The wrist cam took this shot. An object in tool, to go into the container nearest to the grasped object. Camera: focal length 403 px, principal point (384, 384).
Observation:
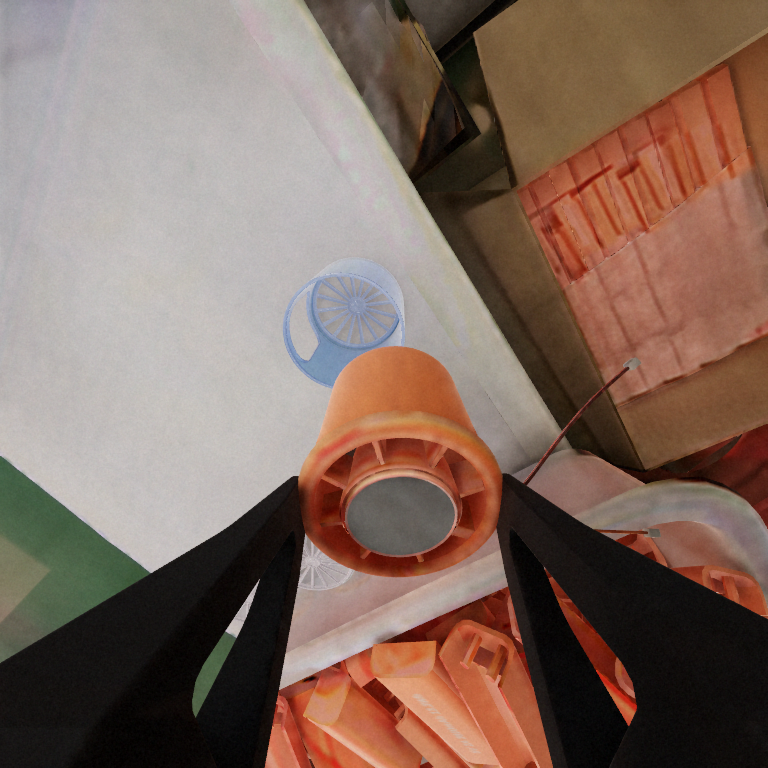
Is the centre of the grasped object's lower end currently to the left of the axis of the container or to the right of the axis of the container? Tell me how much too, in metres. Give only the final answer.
0.027 m right
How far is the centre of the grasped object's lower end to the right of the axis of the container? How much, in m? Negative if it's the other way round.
0.027
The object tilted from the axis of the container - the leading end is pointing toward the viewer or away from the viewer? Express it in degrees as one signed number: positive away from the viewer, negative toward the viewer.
-2
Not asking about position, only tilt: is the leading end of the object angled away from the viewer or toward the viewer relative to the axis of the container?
toward
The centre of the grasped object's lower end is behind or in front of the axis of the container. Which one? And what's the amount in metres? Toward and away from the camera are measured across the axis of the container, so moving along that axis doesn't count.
0.010 m behind
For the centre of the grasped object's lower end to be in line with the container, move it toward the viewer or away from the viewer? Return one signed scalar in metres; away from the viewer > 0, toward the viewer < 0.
-0.010
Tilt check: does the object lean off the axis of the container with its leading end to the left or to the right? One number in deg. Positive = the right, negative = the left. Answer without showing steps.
-4
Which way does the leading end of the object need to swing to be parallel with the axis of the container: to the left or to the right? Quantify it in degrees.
4 degrees right
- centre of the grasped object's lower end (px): (394, 403)
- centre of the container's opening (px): (343, 335)
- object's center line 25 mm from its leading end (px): (396, 441)
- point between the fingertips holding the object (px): (399, 492)
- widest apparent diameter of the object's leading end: 126 px
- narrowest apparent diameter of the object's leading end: 108 px
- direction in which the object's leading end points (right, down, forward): [-0.01, -0.47, 0.88]
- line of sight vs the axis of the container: 21 degrees
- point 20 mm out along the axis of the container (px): (336, 351)
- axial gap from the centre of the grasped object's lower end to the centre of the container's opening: 0.034 m
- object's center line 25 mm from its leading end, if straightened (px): (392, 438)
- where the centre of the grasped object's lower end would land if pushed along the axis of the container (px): (396, 368)
